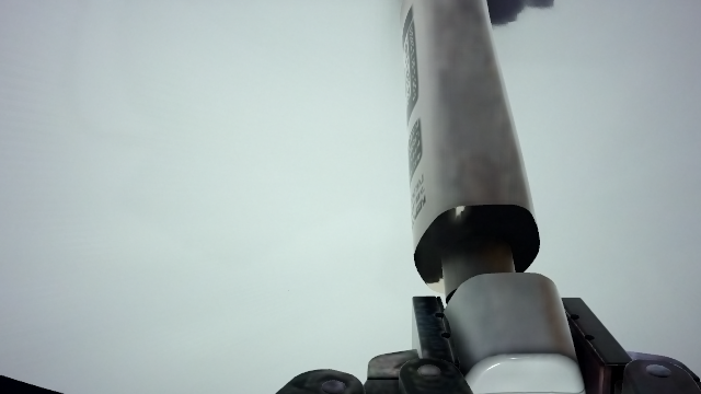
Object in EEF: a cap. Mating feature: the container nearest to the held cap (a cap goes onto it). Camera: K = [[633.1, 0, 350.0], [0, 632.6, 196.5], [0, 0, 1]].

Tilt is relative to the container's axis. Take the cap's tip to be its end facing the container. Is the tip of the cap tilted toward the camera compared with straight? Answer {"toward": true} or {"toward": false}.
{"toward": false}
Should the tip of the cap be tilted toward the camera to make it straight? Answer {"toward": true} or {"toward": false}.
{"toward": true}
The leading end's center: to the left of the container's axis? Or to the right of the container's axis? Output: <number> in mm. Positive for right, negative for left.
+2.8
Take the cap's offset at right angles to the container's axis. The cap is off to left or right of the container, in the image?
Right
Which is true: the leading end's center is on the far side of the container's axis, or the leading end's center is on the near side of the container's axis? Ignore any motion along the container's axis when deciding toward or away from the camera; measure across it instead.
far side
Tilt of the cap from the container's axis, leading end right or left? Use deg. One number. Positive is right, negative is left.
-3
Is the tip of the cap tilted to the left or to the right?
The tip is tilted to the left.
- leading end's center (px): [499, 337]
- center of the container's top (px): [482, 299]
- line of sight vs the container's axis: 65 degrees
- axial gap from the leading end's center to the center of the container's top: 7.9 mm
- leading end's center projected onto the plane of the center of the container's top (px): [495, 308]
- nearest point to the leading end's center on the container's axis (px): [486, 329]
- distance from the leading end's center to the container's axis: 6.7 mm
